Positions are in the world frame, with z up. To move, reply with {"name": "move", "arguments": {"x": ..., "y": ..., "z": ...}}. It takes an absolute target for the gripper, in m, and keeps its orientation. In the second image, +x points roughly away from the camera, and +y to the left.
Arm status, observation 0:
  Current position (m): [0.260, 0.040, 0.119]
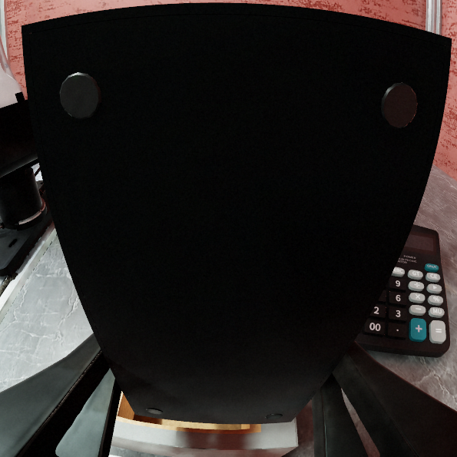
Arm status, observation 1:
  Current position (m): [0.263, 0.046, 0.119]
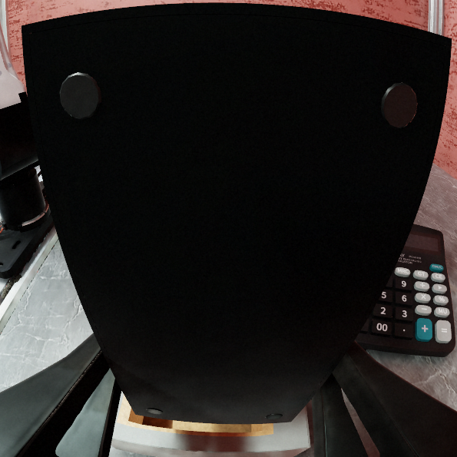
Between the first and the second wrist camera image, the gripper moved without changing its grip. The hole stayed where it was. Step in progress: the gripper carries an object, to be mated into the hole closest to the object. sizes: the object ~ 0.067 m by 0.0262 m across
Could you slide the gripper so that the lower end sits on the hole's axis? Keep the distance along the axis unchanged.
{"name": "move", "arguments": {"x": 0.268, "y": 0.054, "z": 0.119}}
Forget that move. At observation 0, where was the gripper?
[0.260, 0.040, 0.119]
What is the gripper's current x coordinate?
0.263
